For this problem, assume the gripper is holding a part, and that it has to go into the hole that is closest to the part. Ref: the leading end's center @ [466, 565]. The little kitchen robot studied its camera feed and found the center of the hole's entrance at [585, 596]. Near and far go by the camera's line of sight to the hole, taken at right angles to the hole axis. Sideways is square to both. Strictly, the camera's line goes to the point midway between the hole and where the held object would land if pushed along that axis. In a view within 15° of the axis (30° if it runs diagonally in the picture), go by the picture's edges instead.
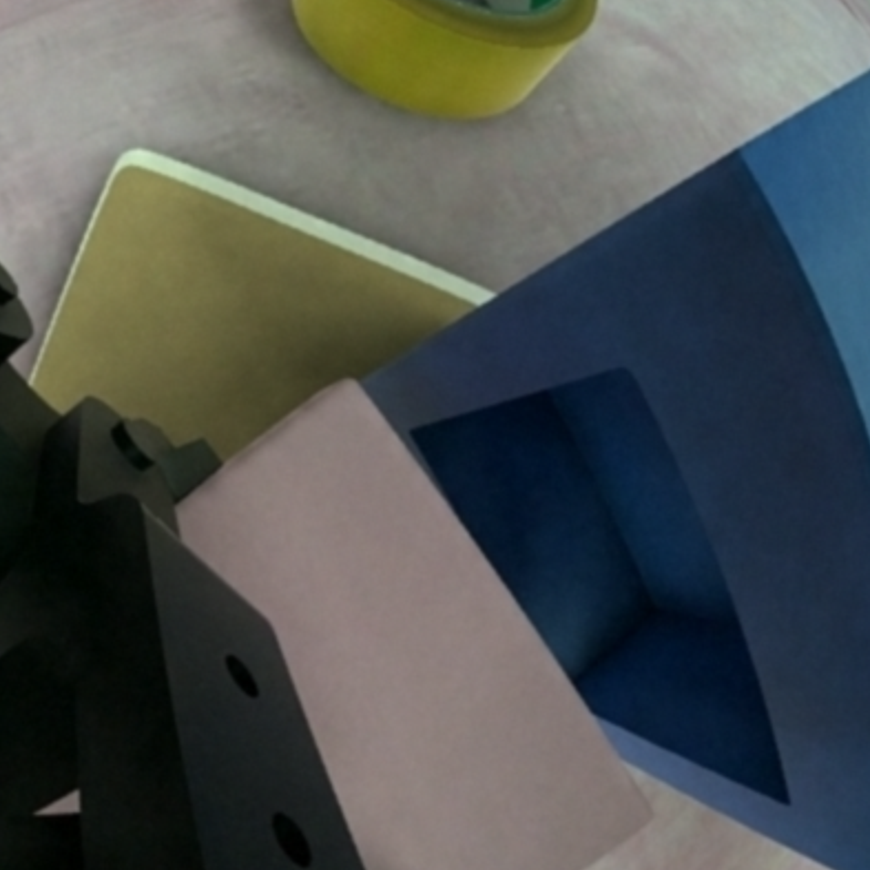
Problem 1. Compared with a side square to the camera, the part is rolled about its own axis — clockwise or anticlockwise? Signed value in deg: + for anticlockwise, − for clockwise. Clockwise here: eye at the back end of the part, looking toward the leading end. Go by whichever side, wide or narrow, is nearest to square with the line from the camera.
-21
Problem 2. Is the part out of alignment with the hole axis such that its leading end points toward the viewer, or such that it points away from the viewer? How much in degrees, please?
toward, 14 degrees
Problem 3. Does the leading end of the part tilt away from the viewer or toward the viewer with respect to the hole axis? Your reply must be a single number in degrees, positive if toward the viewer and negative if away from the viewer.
14
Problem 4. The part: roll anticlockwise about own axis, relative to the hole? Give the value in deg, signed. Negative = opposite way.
-1
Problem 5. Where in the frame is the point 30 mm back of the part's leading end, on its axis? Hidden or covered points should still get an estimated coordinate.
[309, 678]
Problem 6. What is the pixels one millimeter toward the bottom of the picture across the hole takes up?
5.8
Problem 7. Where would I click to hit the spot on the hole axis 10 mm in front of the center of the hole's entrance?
[542, 633]
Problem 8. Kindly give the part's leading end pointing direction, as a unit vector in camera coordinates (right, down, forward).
[0.79, -0.61, -0.06]
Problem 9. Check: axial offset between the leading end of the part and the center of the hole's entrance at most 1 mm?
no
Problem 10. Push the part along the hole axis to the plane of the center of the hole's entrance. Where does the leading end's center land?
[536, 510]
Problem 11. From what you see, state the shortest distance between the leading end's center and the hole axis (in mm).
17 mm
